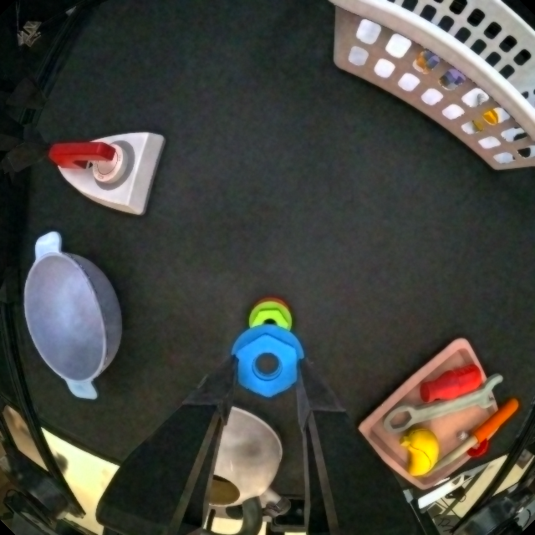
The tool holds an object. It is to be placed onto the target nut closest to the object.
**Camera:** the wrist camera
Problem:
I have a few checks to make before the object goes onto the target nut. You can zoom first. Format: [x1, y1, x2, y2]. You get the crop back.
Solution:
[190, 270, 370, 450]
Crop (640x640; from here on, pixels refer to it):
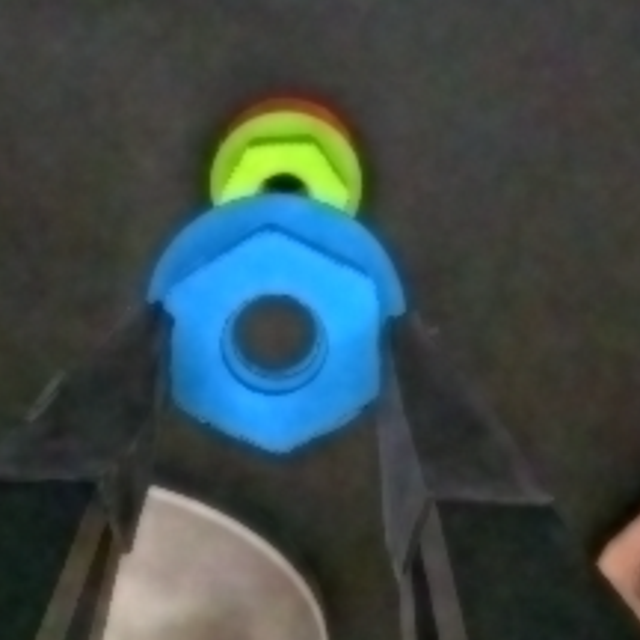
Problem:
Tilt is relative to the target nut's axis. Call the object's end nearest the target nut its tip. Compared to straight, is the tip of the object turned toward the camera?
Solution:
No
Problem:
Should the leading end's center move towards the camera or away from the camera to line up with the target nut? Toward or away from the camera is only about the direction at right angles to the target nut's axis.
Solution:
away
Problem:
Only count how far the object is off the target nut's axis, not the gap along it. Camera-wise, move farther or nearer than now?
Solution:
Farther
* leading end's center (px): (275, 319)
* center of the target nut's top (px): (284, 201)
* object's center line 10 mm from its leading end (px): (274, 338)
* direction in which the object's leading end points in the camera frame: [0.01, 0.13, 0.99]
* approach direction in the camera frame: [0.04, -0.06, 1.00]
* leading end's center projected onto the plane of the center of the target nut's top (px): (289, 174)
